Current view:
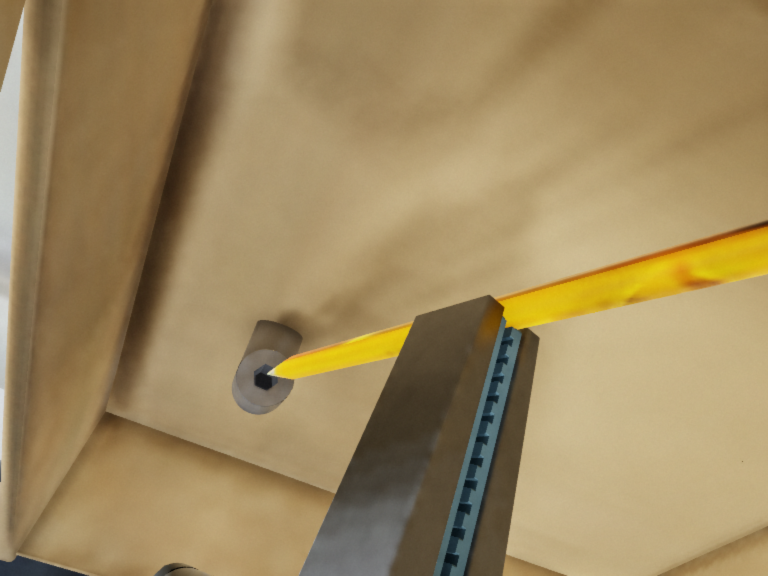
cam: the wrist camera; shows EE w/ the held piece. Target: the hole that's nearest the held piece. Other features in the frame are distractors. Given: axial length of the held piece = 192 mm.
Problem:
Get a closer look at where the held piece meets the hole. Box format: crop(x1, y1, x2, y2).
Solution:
crop(210, 320, 310, 420)
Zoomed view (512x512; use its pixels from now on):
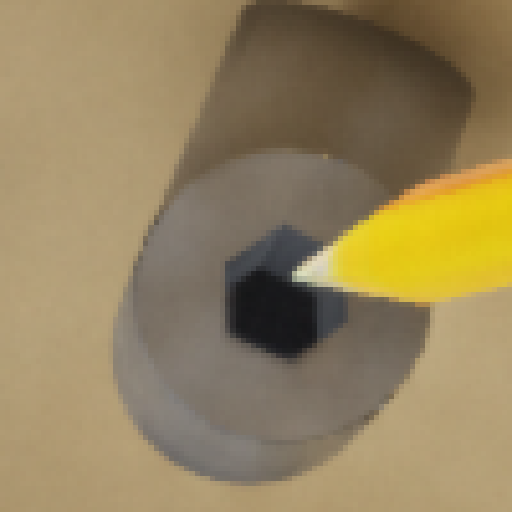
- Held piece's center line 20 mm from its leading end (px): [428, 242]
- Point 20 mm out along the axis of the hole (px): [325, 230]
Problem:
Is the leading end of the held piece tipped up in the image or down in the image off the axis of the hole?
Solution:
Up
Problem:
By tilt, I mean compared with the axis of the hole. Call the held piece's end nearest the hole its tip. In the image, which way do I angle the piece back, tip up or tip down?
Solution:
Tip down
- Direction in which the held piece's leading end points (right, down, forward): [-0.60, 0.23, 0.76]
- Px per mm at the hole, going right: 13.6
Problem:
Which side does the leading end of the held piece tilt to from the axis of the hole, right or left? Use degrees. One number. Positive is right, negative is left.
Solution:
-19
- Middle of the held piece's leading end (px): [295, 275]
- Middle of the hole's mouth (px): [286, 292]
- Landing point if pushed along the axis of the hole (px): [284, 293]
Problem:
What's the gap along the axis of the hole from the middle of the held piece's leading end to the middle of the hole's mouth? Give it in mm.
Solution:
Can't tell exactly when looking along the axis: about 0 to 18 mm. A look from the side would help.
